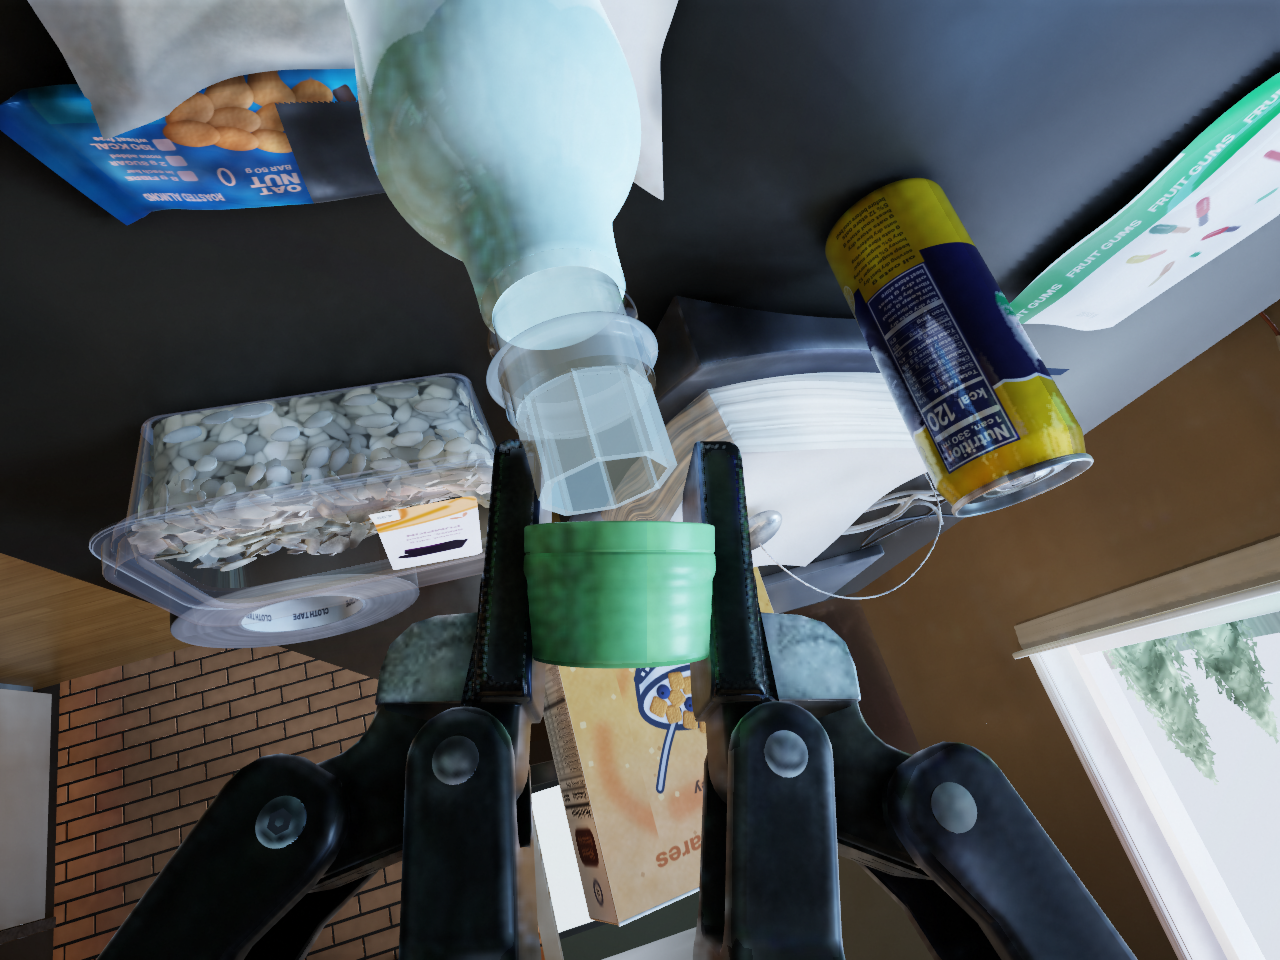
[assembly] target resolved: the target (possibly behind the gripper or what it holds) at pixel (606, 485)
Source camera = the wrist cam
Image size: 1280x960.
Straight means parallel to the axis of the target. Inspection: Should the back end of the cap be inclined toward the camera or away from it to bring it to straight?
The back end should be inclined 14.2° toward the camera.
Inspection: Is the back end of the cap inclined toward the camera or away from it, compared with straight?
The back end is inclined 14.2° away from the camera.
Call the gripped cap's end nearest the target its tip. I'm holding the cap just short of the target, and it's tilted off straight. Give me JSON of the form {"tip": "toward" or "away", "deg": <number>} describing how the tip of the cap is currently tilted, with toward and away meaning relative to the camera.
{"tip": "toward", "deg": 14.2}
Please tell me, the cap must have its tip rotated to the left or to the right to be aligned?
To the left.
